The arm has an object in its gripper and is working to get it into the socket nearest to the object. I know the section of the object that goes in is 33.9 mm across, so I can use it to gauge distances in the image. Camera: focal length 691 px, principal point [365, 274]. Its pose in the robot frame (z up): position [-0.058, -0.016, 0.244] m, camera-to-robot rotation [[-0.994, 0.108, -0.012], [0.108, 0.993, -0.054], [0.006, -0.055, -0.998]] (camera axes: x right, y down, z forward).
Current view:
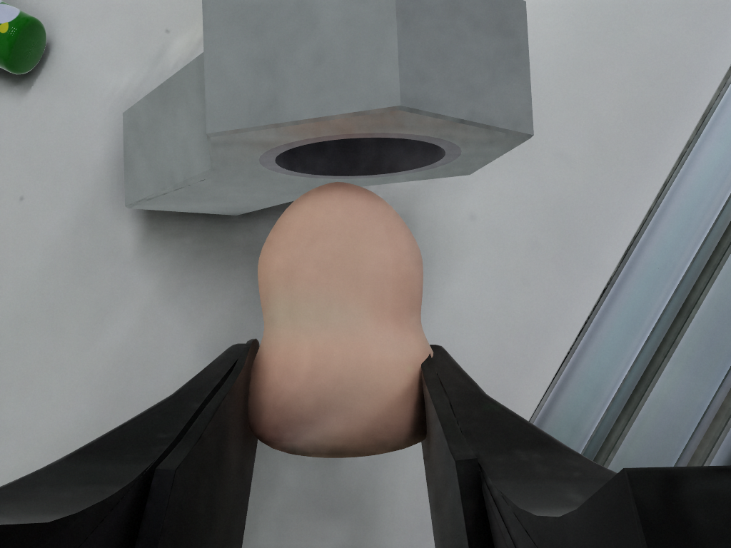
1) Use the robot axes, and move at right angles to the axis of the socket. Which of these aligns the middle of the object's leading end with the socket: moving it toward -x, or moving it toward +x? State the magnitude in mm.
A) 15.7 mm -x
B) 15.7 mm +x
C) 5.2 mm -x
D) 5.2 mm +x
C
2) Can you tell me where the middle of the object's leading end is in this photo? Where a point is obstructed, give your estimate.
[336, 181]
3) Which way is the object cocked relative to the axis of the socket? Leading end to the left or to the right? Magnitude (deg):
0°
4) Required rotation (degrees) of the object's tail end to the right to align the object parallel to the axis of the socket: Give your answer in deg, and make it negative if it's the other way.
0
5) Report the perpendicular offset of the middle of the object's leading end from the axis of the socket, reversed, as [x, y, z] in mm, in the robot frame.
[-5.2, 0.3, -6.8]
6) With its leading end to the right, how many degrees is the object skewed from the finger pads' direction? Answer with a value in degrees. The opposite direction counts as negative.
-2
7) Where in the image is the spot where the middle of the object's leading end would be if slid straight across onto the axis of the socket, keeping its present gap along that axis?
[361, 186]
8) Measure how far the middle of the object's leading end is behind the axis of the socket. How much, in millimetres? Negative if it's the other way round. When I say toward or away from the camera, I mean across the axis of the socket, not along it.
-6.7
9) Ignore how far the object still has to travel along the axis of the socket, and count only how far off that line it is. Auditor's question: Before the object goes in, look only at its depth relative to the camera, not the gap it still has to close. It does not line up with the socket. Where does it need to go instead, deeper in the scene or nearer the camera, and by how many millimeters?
Deeper in the scene, 6.7 mm
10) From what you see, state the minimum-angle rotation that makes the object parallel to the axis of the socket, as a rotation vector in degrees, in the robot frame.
[0, 0, 0]
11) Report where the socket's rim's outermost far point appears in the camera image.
[359, 175]
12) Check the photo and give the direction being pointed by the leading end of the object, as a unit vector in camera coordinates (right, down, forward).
[-0.05, -1.00, 0.06]
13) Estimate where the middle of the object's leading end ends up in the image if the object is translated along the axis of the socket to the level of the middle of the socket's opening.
[335, 153]
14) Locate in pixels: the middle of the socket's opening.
[360, 159]
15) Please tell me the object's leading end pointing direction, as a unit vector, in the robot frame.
[-0.06, -1.00, -0.01]
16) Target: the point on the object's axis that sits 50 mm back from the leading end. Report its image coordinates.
[348, 423]
